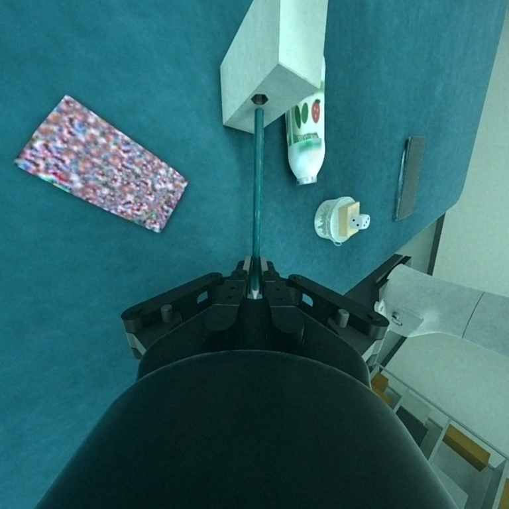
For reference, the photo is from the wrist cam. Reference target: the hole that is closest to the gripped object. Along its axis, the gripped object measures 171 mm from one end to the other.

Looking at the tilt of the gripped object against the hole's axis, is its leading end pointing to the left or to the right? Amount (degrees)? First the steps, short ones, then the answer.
Leading end at (259, 109)
50 mm back along its center line: (257, 181)
If it were straight, that would be at (259, 181)
The difference has a component of 1.4 px to the left
At about 1.17 px/mm, that's 1.4 / 1.17 = 1.2 mm
Its back end leans asin(1.2 / 50) = 1° that way, so its leading end points to the right
=> 1° right
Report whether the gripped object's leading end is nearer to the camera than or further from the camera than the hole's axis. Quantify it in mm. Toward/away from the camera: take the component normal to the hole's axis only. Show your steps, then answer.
Leading end at (259, 109), hole at (259, 99)
Gap along the axis ≈ 3.4 mm
Pushed straight in, it lands at (259, 104)
Its miss has a component of 4.8 px further from the camera
Scale that way ≈ 0.88 px/mm
Offset = 4.8 / 0.88 = 5.5 mm
=> 5.5 mm further
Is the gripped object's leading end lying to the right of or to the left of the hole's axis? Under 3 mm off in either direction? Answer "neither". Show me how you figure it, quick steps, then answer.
Leading end at (259, 109), hole at (259, 99)
Gap along the axis ≈ 3.4 mm
Pushed straight in, it lands at (259, 104)
Its miss has a component of 0.3 px to the left
Scale that way ≈ 1.35 px/mm
Offset = 0.3 / 1.35 = 0.2 mm
=> neither
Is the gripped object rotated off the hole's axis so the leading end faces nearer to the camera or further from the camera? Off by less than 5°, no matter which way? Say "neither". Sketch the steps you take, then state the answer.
If it were straight, the gripped object would be seen about 63° from end-on
It's seen about 66° from end-on
Its back end leans 66 - 63 = 3° further from the camera, so its leading end points nearer to the camera
=> neither
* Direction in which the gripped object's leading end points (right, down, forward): [0.02, -0.95, -0.31]
